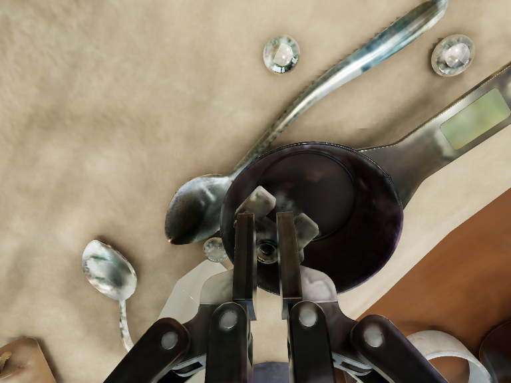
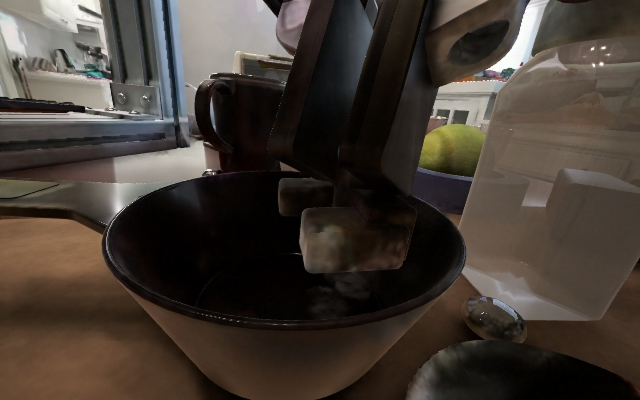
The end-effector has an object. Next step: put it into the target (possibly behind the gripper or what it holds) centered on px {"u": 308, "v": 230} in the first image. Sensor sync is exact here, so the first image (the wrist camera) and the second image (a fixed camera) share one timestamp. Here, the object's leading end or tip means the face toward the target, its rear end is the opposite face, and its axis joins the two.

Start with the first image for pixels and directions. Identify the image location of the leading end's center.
[278, 220]

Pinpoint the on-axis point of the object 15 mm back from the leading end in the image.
[276, 237]

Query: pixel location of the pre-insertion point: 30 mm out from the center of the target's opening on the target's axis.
[314, 268]

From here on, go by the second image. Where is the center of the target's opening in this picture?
[297, 205]

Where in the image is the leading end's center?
[329, 226]

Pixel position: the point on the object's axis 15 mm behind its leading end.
[336, 168]

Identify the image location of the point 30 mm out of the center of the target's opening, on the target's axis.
[303, 99]

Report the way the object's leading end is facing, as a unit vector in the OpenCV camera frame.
[-0.10, 0.93, 0.34]

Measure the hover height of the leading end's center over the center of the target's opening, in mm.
1

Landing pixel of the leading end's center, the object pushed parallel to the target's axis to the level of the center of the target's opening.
[328, 228]

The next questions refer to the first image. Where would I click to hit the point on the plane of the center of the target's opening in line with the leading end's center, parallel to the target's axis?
[278, 220]

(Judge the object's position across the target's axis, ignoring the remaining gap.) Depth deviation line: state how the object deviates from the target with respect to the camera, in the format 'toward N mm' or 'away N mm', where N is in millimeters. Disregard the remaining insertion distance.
toward 6 mm

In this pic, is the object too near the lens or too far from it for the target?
Too near

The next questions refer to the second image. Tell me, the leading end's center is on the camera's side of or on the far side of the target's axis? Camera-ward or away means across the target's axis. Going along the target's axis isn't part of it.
Camera's side

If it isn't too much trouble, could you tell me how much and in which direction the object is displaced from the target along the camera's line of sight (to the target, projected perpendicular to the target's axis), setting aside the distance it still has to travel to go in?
14 mm toward the camera
